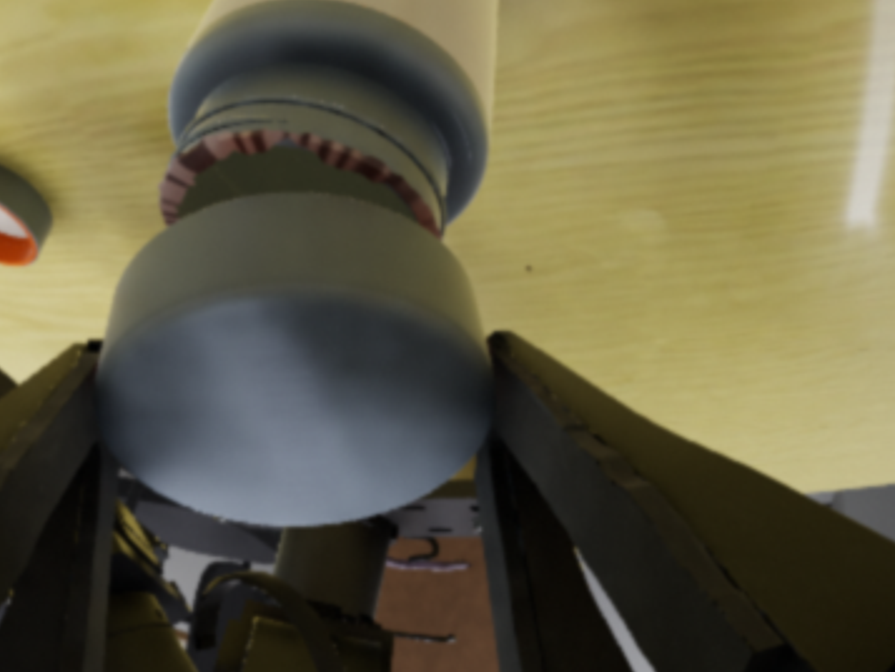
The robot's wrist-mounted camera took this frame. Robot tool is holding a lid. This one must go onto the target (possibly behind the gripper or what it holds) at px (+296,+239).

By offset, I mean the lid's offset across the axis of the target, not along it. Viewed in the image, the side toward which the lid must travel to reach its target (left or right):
Left
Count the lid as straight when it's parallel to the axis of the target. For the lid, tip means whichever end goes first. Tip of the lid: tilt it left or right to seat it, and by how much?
Right by 11.3°
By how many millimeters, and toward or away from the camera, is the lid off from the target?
7 mm away from the camera.
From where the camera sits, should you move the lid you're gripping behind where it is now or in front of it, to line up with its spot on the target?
In front
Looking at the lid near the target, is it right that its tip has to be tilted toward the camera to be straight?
Yes
